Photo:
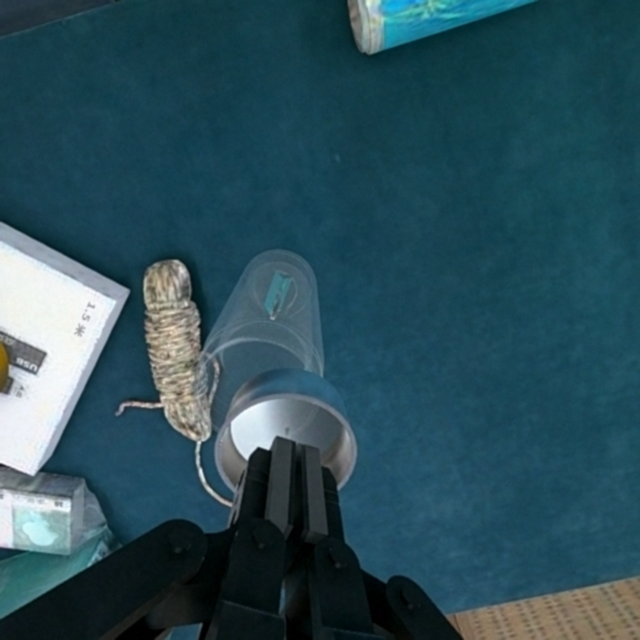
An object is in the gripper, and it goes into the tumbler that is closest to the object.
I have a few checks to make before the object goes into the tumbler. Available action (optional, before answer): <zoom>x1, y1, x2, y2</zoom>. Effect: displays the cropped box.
<zoom>170, 200, 510, 540</zoom>
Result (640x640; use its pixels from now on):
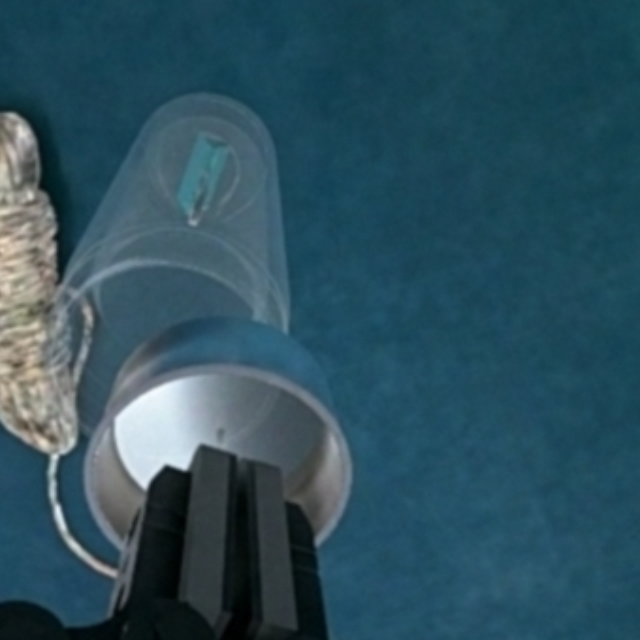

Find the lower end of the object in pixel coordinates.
(221, 414)

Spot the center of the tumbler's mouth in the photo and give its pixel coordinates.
(164, 364)

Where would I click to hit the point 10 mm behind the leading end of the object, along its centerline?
(220, 443)

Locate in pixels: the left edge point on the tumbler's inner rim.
(56, 351)

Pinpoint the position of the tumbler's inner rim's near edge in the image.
(176, 267)

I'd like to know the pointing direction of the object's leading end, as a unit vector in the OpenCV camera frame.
[-0.05, -0.36, 0.93]

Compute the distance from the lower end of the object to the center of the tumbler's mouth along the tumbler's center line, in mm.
32

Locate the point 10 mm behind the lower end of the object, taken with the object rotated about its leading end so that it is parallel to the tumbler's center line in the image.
(219, 443)

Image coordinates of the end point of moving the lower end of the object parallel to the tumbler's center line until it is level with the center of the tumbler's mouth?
(226, 341)

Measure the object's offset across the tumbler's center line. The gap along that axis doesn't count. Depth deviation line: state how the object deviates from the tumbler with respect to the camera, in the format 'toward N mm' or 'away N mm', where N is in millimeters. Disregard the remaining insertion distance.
toward 9 mm

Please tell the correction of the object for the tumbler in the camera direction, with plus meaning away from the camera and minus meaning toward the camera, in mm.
+9 mm

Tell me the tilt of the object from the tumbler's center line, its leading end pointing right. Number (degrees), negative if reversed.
-1

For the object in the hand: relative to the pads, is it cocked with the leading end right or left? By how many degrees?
0°

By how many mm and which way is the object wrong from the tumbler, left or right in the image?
15 mm right

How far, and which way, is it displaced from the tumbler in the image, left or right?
15 mm right
